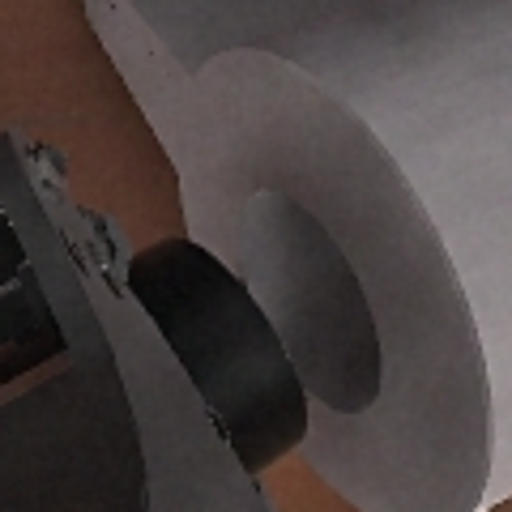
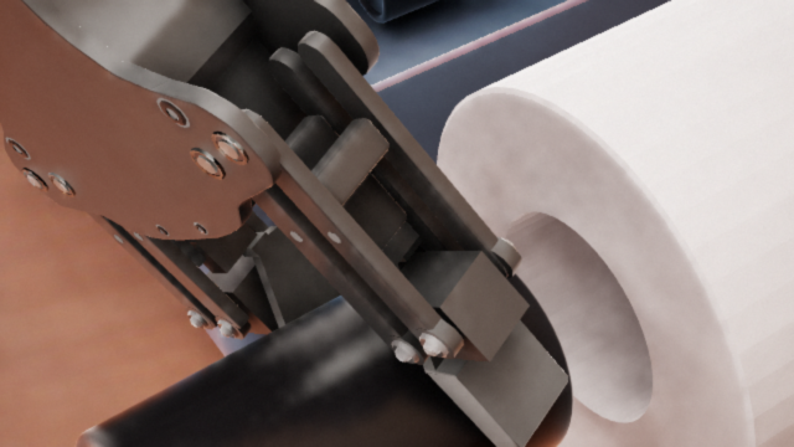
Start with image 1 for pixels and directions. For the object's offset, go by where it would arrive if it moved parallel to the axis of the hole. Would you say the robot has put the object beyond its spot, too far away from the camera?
No
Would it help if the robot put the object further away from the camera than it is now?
Yes
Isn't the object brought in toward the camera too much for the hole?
Yes
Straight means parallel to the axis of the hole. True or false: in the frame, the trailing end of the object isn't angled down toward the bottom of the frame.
False
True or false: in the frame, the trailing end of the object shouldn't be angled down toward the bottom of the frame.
True
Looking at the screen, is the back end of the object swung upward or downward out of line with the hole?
downward
